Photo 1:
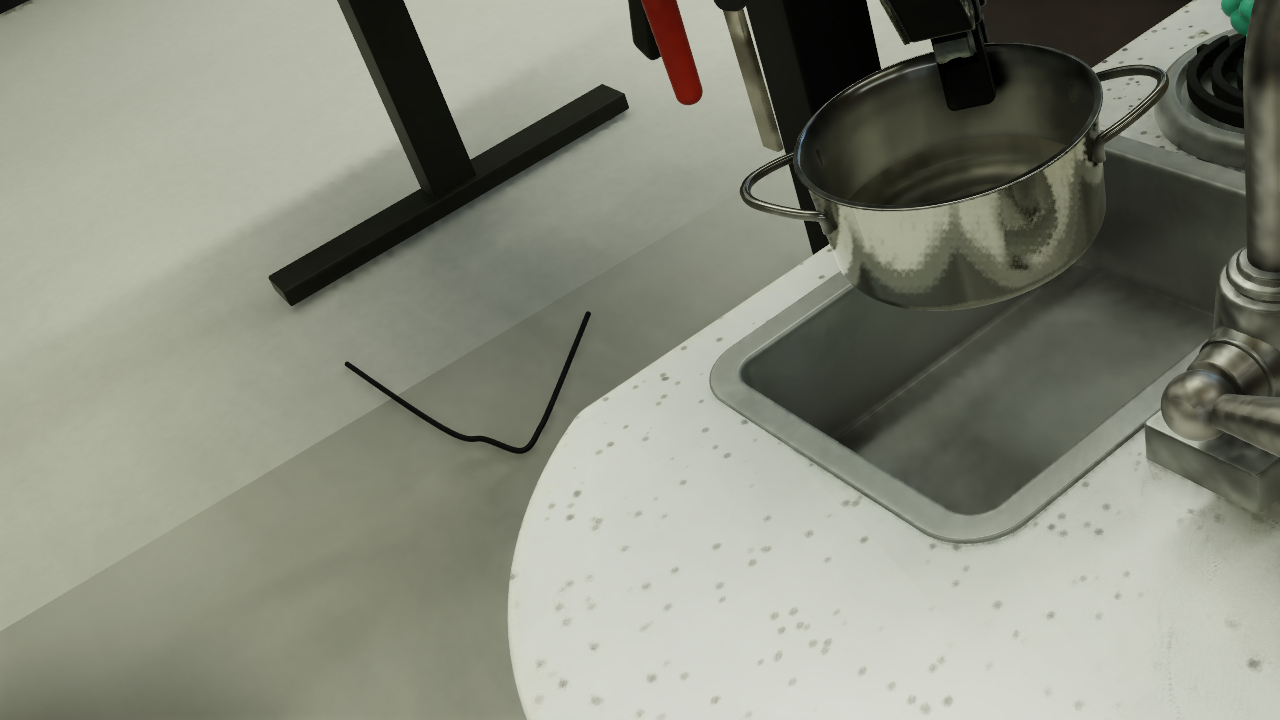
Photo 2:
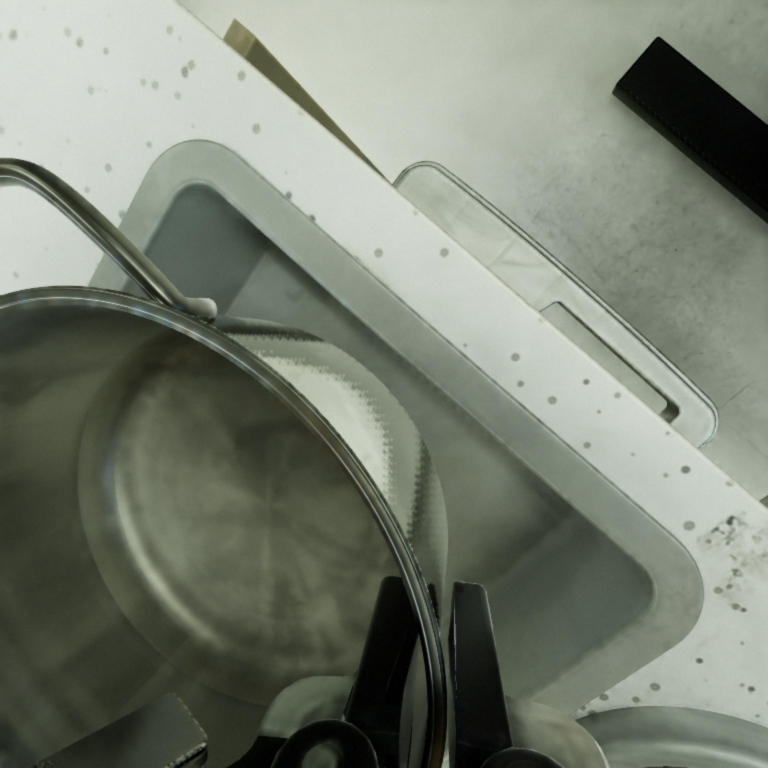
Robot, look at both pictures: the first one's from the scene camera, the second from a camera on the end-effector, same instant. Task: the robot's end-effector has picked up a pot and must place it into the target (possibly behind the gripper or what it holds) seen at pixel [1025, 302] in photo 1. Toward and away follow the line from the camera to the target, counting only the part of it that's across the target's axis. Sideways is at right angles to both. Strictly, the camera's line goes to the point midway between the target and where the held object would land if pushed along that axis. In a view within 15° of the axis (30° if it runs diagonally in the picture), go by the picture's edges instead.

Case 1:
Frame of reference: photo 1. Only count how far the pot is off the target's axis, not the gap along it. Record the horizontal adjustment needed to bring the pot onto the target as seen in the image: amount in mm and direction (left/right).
18.6 mm right
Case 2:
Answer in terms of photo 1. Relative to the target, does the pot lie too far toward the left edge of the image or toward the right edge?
It lies too far toward the left edge.
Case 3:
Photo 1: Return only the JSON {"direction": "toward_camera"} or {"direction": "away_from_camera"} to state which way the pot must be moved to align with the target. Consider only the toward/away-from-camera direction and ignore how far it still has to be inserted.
{"direction": "toward_camera"}
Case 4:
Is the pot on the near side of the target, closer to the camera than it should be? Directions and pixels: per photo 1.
No
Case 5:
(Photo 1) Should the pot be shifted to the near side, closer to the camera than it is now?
Yes
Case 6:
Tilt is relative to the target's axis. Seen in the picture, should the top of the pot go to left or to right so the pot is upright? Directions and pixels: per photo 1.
right
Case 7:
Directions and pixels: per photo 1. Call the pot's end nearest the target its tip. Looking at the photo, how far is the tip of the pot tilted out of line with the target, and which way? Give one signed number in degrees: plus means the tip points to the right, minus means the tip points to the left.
2°
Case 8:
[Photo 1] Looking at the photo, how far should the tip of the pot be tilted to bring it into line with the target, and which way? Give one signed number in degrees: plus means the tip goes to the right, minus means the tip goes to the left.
-2°
